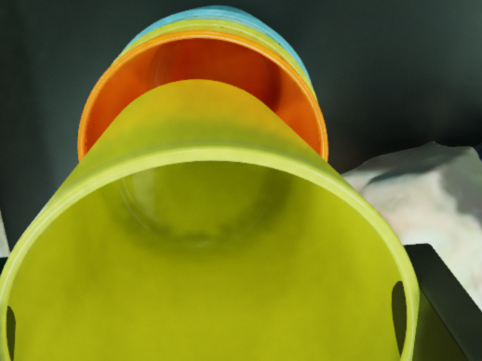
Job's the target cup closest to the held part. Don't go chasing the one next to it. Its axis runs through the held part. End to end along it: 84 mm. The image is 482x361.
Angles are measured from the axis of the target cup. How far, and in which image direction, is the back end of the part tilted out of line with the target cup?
6° to the right

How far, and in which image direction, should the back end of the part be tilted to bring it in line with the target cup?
6° to the left

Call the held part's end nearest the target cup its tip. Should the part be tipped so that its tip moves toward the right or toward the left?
Its tip should move toward the right.

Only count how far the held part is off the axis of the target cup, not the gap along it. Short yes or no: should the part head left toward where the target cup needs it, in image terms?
No

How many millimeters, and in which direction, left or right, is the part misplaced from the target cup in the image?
1.0 mm, left

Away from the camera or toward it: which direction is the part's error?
Away from the camera.

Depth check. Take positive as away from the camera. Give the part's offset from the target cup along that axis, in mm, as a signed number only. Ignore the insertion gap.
+0.7

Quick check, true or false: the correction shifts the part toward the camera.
True
